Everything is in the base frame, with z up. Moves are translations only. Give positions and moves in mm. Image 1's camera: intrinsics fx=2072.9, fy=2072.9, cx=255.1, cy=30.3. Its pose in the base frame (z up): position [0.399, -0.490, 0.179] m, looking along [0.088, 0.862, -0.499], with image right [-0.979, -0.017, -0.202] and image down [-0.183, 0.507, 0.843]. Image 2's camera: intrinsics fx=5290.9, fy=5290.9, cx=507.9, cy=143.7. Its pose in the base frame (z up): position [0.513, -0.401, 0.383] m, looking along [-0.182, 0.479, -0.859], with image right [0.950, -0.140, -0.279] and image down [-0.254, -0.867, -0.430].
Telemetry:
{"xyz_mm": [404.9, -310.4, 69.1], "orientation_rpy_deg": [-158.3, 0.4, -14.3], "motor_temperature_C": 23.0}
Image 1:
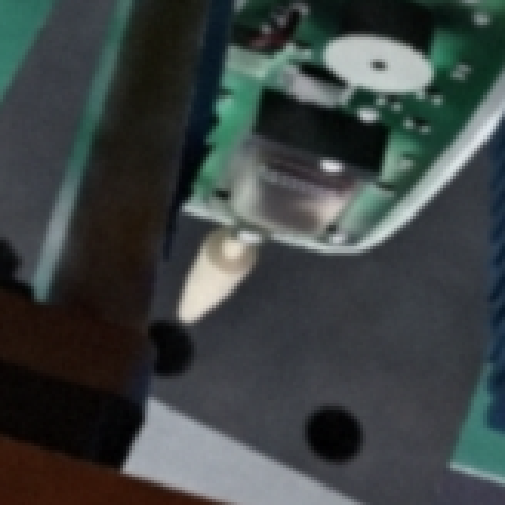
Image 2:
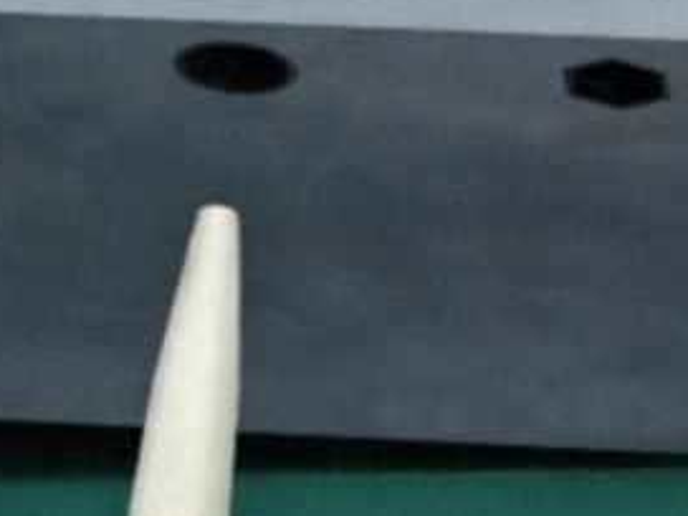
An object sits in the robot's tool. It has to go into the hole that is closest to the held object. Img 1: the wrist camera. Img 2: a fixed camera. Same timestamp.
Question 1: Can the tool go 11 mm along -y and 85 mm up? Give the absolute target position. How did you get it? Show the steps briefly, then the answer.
Now at [404.9, -310.4, 69.1]
Move by [0.0, -11.0, 85.0]
x: 404.9 + 0.0 = 404.9
y: -310.4 - 11.0 = -321.4
z: 69.1 + 85.0 = 154.1
=> [404.9, -321.4, 154.1]

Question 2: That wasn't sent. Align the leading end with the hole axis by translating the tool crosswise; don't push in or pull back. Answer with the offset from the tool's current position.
[0.6, -0.2, 1.8]

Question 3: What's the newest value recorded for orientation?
[-158.3, 0.4, -14.3]
